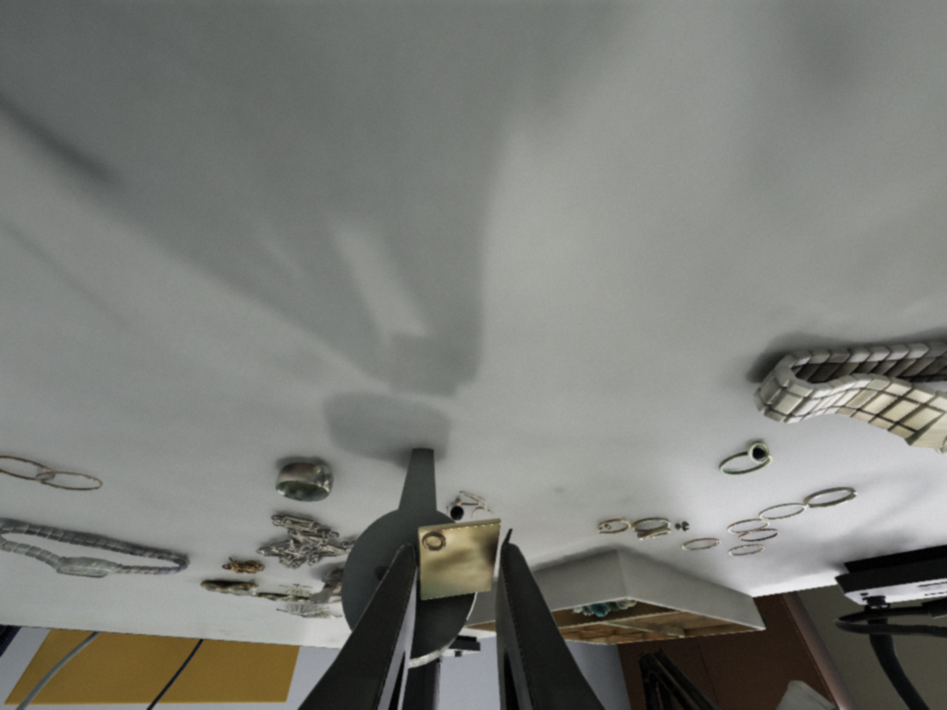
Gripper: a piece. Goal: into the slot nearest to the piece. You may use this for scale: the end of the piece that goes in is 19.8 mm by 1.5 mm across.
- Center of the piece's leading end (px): (456, 593)
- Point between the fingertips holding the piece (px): (458, 560)
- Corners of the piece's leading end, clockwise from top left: (421, 596), (490, 585), (491, 590), (421, 602)
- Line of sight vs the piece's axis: 26°
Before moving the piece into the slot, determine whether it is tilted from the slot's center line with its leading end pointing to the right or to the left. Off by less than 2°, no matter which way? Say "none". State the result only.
Right
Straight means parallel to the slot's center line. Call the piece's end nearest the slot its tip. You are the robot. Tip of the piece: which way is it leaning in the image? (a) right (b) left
a
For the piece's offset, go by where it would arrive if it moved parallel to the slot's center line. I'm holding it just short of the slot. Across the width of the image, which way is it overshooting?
To the right.
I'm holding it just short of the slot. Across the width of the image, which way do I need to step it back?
To the left.
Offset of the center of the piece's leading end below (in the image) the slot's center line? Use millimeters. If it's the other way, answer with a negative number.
6.0
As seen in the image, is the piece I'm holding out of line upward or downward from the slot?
downward
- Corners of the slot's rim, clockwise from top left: (374, 566), (449, 567), (449, 581), (372, 580)
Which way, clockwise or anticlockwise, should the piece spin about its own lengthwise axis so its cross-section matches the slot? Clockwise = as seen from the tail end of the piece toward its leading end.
Clockwise
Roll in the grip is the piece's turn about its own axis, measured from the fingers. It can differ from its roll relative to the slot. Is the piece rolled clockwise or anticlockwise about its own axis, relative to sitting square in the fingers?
Anticlockwise
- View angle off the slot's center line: 13°
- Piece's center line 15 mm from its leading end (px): (455, 561)
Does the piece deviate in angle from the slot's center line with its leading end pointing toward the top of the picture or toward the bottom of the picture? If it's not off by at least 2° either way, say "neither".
Down
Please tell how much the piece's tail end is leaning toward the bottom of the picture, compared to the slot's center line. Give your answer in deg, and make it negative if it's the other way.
-15
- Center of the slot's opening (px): (411, 573)
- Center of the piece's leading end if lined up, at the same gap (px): (411, 566)
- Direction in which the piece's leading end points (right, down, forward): [-0.01, 0.86, 0.52]
